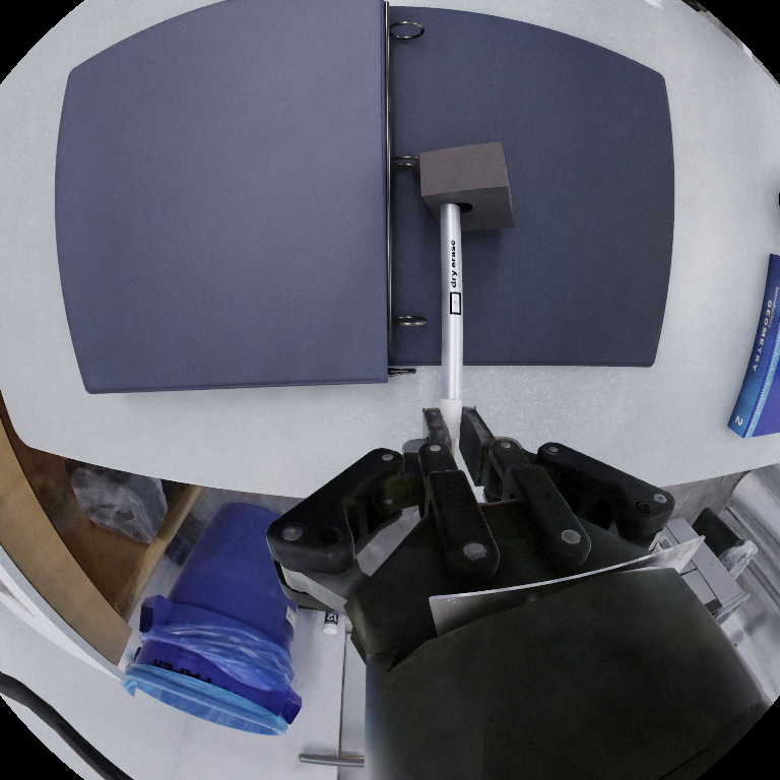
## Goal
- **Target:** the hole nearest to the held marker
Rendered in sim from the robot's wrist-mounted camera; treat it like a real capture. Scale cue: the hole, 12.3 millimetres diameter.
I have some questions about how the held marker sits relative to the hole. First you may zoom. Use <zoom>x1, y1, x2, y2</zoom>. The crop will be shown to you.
<zoom>400, 170, 510, 280</zoom>
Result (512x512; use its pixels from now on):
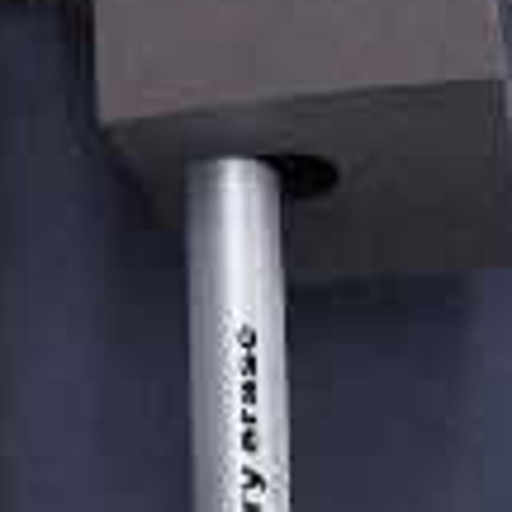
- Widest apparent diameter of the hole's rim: 108 px
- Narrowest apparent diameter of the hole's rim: 49 px
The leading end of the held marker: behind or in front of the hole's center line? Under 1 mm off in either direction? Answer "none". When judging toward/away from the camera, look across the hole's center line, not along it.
In front
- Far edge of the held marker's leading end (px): x=233, y=192
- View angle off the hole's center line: 61.5°
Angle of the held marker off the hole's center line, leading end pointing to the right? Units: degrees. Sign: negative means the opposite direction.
1.1
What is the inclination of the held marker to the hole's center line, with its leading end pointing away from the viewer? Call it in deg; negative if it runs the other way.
-1.5
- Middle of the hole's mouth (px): x=287, y=177
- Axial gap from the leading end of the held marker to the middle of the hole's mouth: 0.8 mm
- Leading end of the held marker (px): x=231, y=173
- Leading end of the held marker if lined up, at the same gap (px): x=287, y=183
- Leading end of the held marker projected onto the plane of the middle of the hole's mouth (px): x=230, y=167
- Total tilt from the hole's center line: 1.8°
